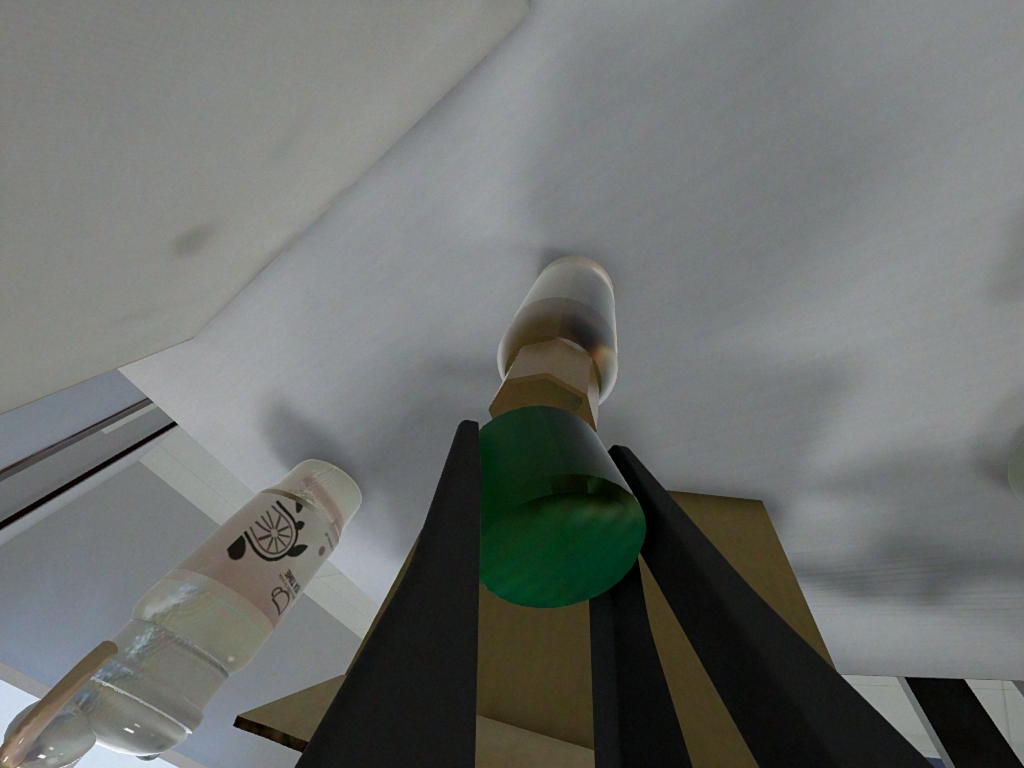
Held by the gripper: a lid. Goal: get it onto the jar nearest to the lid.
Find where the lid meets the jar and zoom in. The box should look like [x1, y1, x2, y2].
[370, 270, 670, 570]
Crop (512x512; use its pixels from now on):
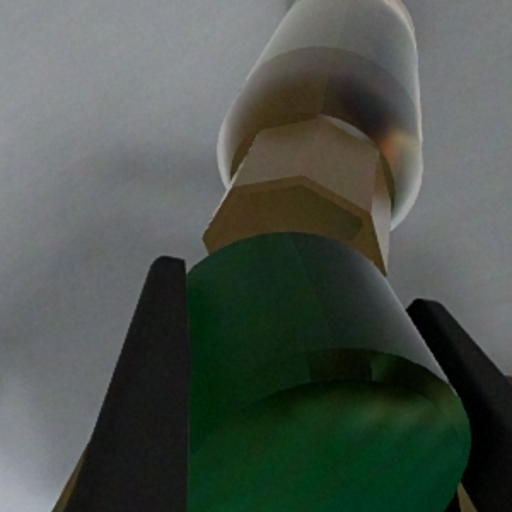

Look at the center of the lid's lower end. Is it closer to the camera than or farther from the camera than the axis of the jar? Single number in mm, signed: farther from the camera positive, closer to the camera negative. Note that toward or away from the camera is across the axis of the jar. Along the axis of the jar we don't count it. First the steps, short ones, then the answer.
Leading end at x=280, y=335, jar at x=291, y=256
Gap along the axis ≈ 11.0 mm
Pushed straight on, it lands at x=294, y=282
Its miss has a component of 23.4 px farther from the camera
Scale that way ≈ 5.34 px/mm
Offset = 23.4 / 5.34 = 4.4 mm
Final answer: 4.4

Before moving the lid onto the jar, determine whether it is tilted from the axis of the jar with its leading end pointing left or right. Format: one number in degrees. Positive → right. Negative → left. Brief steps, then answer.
Leading end at x=280, y=335
20 mm back along its center line: x=315, y=462
If it were straight, that would be at x=243, y=471
The difference has a component of 66.4 px right
At about 9.86 px/mm, that's 66.4 / 9.86 = 6.7 mm
Its back end leans asin(6.7 / 20) = 20° that way, so its leading end points left
Final answer: -20

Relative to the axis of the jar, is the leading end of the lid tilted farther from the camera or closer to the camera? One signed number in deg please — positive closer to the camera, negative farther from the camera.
-10

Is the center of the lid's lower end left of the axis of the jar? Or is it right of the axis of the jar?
right

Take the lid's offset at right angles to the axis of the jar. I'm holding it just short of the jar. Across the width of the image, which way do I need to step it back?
To the left.
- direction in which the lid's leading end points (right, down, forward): [-0.12, -0.44, 0.89]
